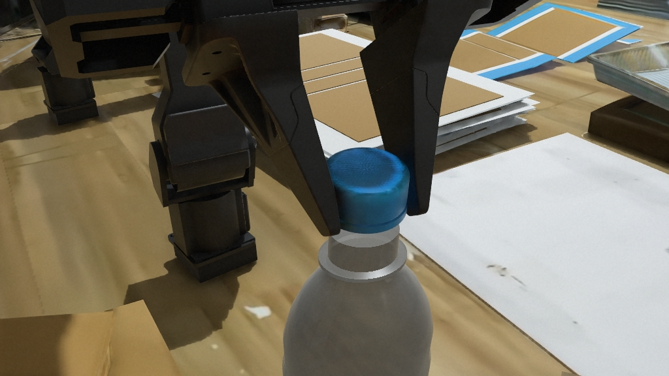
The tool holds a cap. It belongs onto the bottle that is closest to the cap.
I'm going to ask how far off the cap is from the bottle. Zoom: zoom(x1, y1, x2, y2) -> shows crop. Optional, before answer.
zoom(280, 150, 420, 290)
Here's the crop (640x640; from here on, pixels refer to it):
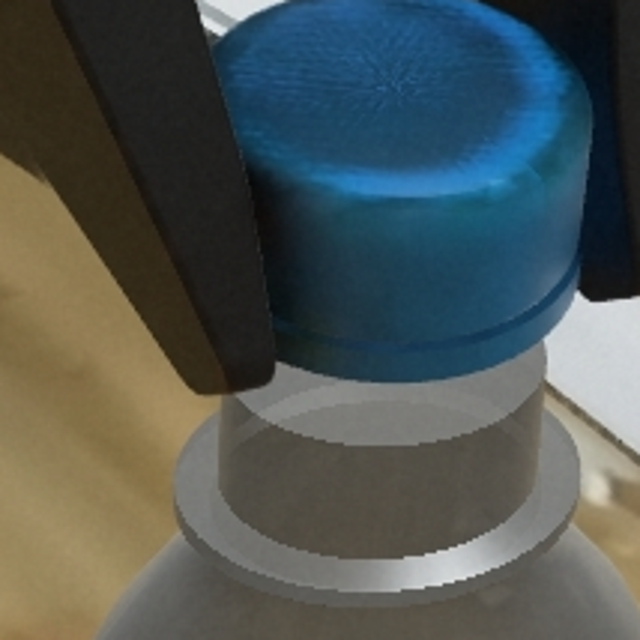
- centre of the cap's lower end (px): (378, 254)
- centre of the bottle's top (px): (384, 355)
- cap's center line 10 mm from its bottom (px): (385, 152)
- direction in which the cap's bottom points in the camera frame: [-0.03, 0.81, 0.59]
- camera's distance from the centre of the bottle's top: 22.8 cm
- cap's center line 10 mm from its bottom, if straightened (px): (377, 143)
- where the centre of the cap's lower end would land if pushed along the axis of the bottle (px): (379, 340)
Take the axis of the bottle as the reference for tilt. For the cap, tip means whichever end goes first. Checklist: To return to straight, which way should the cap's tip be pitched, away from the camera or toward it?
The tip should be pitched 8° toward the camera.
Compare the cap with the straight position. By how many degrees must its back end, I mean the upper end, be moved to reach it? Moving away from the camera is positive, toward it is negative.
+8°
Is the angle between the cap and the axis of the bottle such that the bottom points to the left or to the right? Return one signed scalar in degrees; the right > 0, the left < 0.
-4
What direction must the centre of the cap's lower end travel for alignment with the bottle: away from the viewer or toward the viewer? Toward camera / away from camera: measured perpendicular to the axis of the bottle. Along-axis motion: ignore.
toward
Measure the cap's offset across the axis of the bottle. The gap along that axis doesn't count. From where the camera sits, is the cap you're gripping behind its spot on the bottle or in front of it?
Behind
